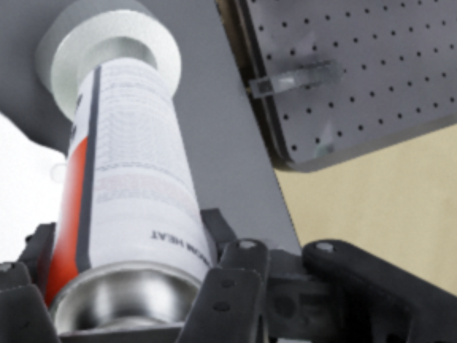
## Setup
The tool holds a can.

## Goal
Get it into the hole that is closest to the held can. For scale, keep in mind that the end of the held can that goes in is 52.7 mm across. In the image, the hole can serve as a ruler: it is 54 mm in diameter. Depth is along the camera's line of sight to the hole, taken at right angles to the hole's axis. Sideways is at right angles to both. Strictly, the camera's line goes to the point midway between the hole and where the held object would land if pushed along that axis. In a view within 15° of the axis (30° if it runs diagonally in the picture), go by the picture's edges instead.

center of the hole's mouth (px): (118, 75)
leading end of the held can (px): (124, 98)
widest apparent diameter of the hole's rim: 83 px
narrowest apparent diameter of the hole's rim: 73 px
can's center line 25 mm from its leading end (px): (124, 120)
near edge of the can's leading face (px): (105, 60)
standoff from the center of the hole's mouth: 37.4 mm
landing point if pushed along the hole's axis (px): (111, 72)
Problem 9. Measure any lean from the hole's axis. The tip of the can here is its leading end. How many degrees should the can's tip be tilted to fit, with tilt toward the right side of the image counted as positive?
-11.1°
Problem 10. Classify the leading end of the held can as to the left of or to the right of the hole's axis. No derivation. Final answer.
left
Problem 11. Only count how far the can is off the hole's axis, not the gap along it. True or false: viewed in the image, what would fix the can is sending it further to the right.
True
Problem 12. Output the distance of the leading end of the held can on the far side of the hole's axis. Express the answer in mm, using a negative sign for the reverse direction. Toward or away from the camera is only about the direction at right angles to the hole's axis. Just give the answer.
-4.6
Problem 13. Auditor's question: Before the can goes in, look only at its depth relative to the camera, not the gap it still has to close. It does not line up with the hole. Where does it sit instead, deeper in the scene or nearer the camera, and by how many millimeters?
Nearer the camera, 4.6 mm
